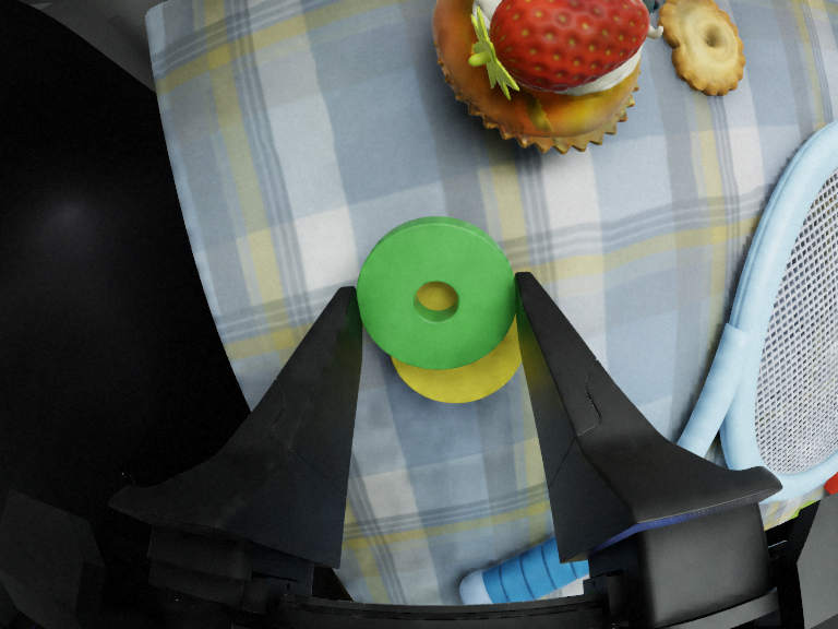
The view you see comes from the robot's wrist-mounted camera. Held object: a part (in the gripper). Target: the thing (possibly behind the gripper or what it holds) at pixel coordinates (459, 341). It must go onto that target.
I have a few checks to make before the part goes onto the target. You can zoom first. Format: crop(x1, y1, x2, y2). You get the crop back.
crop(210, 130, 640, 560)
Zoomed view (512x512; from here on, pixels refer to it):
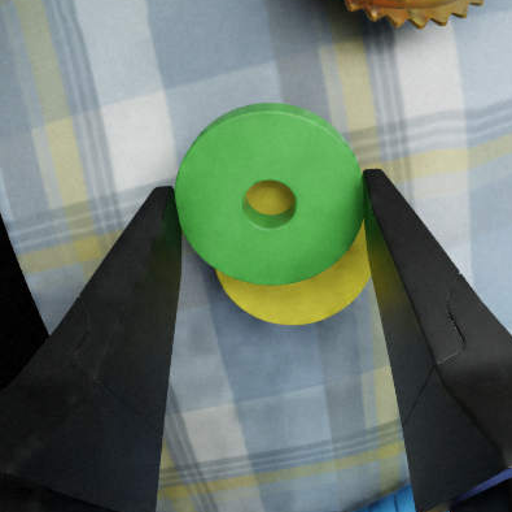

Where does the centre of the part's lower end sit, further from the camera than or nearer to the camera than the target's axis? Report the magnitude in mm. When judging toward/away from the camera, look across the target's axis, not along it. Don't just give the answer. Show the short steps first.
Leading end at (270, 191), target at (296, 252)
Gap along the axis ≈ 4.6 mm
Pushed straight on, it lands at (269, 187)
Its miss has a component of 70.1 px nearer to the camera
Scale that way ≈ 3.75 px/mm
Offset = 70.1 / 3.75 = 18.7 mm
=> 18.7 mm nearer

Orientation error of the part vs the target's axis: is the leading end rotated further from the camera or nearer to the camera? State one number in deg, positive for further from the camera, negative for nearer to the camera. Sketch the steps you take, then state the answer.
Leading end at (270, 191)
10 mm back along its center line: (269, 209)
If it were straight, that would be at (273, 202)
The difference has a component of 5.6 px further from the camera
At about 4.35 px/mm, that's 5.6 / 4.35 = 1.3 mm
Its rear end leans asin(1.3 / 10) = 7° that way, so its leading end points nearer to the camera
=> -7

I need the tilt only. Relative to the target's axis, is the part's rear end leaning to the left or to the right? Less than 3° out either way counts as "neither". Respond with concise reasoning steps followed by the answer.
Leading end at (270, 191)
10 mm back along its center line: (269, 209)
If it were straight, that would be at (273, 202)
The difference has a component of 6.0 px to the left
At about 4.51 px/mm, that's 6.0 / 4.51 = 1.3 mm
Its rear end leans asin(1.3 / 10) = 7° that way, so its leading end points to the right
=> Left
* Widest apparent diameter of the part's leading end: 181 px
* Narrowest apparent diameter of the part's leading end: 167 px
